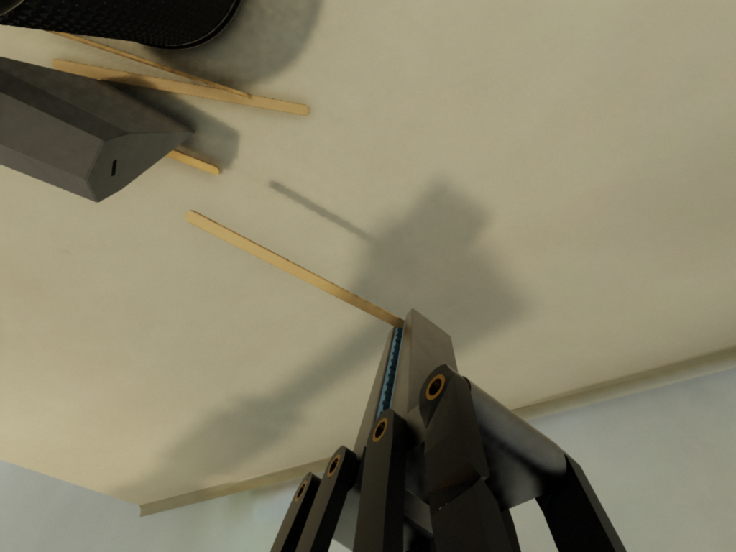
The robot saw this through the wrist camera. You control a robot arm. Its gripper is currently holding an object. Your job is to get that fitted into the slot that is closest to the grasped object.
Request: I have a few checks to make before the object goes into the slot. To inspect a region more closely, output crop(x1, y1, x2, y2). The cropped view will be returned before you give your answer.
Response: crop(80, 130, 300, 350)
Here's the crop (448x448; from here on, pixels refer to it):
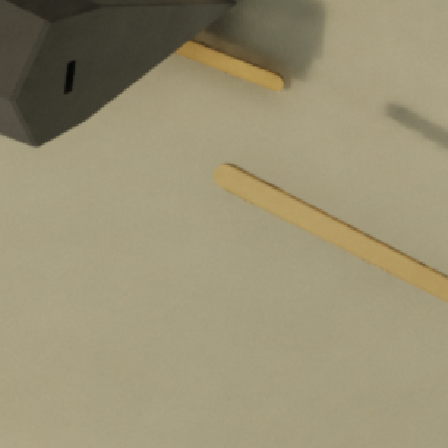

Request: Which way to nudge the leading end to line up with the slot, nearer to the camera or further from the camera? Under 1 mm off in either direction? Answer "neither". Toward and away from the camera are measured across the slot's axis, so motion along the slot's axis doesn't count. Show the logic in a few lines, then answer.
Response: Leading end at (215, 170), slot at (69, 77)
Gap along the axis ≈ 22.1 mm
Pushed straight in, it lands at (68, 107)
Its miss has a component of 11.5 px further from the camera
Scale that way ≈ 3.25 px/mm
Offset = 11.5 / 3.25 = 3.5 mm
=> Nearer

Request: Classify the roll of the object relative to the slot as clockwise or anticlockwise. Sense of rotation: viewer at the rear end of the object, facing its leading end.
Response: Clockwise

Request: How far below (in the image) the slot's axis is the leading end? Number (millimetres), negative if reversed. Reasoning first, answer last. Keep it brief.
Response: Leading end at (215, 170), slot at (69, 77)
Gap along the axis ≈ 22.1 mm
Pushed straight in, it lands at (68, 107)
Its miss has a component of 28.0 px toward the bottom of the picture
Scale that way ≈ 6.22 px/mm
Offset = 28.0 / 6.22 = 4.5 mm
=> +4.5

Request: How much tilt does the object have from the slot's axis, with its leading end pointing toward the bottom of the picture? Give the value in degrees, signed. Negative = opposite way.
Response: -5

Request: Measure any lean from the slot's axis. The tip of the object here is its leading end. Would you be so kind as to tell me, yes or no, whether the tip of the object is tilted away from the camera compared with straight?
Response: Yes
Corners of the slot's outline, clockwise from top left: (67, 63), (75, 59), (71, 91), (63, 95)
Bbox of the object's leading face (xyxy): [209, 158, 222, 181]
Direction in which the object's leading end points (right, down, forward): [-0.83, -0.46, -0.32]
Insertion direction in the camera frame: [-0.84, -0.38, -0.38]
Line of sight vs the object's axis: 75°
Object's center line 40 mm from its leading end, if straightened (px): (428, 260)
